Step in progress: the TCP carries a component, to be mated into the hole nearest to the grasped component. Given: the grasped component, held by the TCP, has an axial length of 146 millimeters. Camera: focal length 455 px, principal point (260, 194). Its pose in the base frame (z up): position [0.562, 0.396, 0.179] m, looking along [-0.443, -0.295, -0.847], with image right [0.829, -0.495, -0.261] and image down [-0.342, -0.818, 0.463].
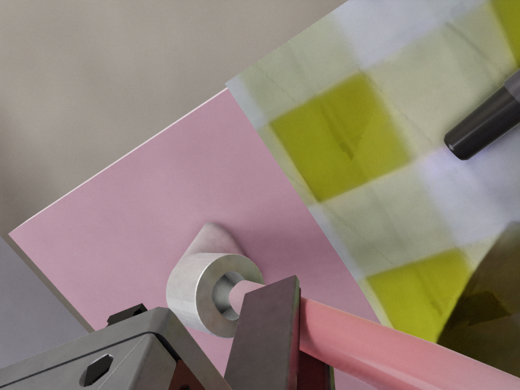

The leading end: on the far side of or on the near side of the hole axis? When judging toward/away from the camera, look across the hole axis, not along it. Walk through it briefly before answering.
Leading end at (242, 297), hole at (232, 295)
Gap along the axis ≈ 11.4 mm
Pushed straight in, it lands at (229, 295)
Its miss has a component of 3.0 px to the near side
Scale that way ≈ 1.77 px/mm
Offset = 3.0 / 1.77 = 1.7 mm
=> Near side
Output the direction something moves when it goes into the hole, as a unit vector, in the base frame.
[-0.87, -0.03, -0.50]
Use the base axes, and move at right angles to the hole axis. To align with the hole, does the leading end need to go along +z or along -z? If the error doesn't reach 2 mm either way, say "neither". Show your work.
Move toward the bottom of the picture ≈ -0.1 mm, along [-0.37, -0.64, 0.68]
Move to the far side ≈ 1.7 mm, along [0.34, -0.77, -0.54]
z: -0.1 × 0.68 + 1.7 × -0.54 = -1.0 mm
=> neither
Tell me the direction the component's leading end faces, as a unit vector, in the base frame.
[-0.81, 0.05, -0.58]
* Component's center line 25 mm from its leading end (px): (273, 310)
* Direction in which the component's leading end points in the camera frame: [-0.55, -0.03, 0.84]
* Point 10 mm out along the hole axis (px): (243, 297)
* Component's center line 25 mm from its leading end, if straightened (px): (275, 303)
